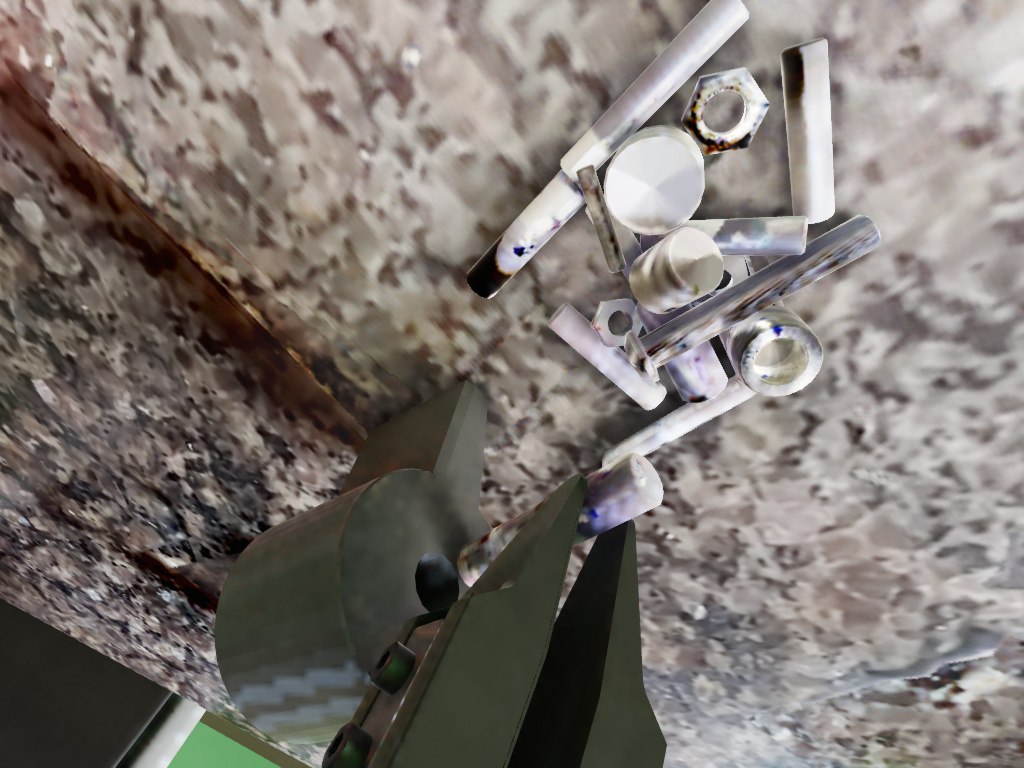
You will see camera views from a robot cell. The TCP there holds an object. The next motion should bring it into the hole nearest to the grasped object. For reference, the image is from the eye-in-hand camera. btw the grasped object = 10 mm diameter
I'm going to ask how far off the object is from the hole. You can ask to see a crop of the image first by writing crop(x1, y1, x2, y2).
crop(410, 510, 560, 660)
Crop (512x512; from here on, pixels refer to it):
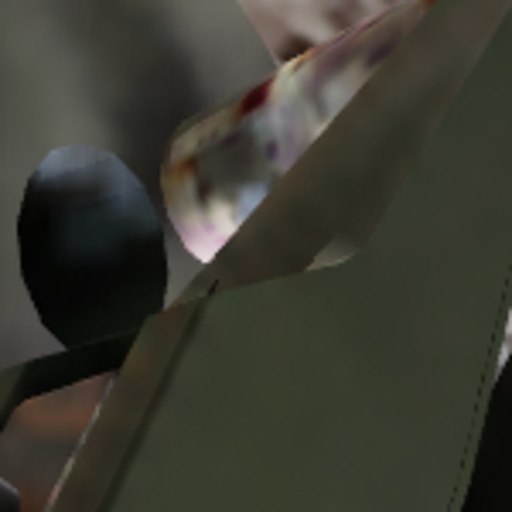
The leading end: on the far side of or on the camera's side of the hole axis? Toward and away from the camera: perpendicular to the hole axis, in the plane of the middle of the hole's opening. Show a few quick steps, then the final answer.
Leading end at (215, 198), hole at (95, 251)
Gap along the axis ≈ 1.6 mm
Pushed straight in, it lands at (196, 204)
Its miss has a component of 109.0 px away from the camera
Scale that way ≈ 11.19 px/mm
Offset = 109.0 / 11.19 = 9.7 mm
Final answer: Far side
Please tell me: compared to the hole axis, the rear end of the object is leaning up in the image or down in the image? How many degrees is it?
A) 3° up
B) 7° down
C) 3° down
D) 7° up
D
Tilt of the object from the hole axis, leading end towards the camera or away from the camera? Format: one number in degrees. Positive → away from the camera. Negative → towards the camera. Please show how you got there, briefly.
If it were straight, the object would be seen about 51° from end-on
It's seen about 46° from end-on
Its rear end leans 51 - 46 = 5° towards the camera, so its leading end points away from the camera
Final answer: 5
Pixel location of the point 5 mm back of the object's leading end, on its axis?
(270, 170)
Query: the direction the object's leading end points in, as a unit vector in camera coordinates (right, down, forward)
[-0.69, 0.51, 0.52]
